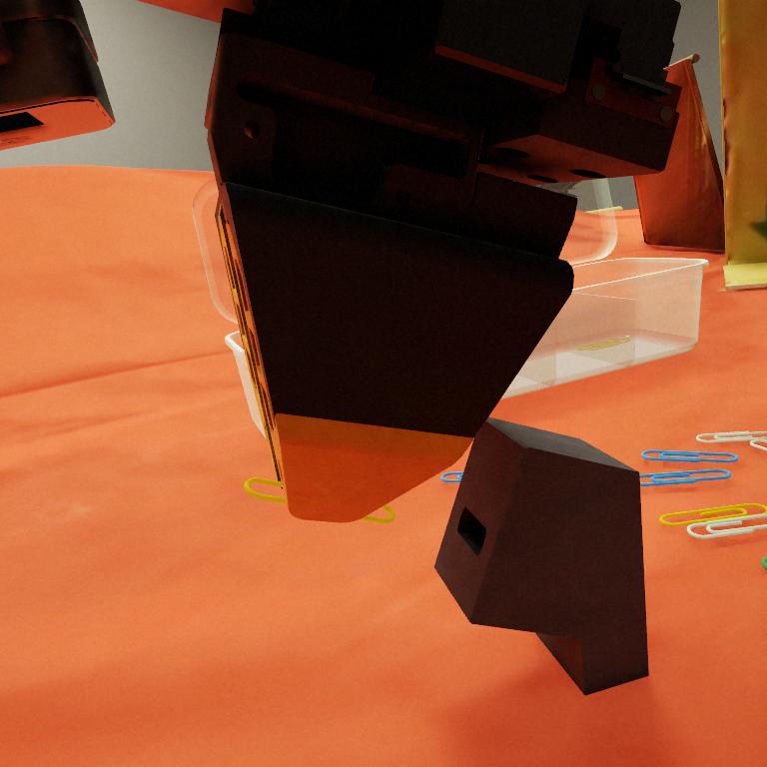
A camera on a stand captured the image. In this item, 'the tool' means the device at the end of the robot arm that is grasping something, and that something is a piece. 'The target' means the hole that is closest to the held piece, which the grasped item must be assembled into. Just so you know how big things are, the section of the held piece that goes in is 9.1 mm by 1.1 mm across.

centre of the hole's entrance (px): [471, 530]
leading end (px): [394, 514]
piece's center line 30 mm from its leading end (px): [266, 491]
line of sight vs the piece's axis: 67°
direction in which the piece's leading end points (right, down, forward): [0.91, 0.22, 0.34]
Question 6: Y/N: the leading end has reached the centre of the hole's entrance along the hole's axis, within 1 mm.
no
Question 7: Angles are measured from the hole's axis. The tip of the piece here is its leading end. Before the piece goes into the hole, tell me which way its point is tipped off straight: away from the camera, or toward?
Away
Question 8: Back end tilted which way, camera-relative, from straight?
Toward the camera.
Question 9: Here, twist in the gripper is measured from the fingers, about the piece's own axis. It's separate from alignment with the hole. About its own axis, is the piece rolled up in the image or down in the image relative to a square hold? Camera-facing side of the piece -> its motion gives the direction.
down
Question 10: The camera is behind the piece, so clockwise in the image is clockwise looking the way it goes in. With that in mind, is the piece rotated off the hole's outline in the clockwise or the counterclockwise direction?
It's rotated off in the clockwise direction.
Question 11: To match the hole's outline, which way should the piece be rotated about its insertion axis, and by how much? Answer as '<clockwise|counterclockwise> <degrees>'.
counterclockwise 10
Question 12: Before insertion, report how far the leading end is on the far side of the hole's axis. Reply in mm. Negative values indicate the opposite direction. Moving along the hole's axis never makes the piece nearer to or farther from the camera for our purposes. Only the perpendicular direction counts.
8.1
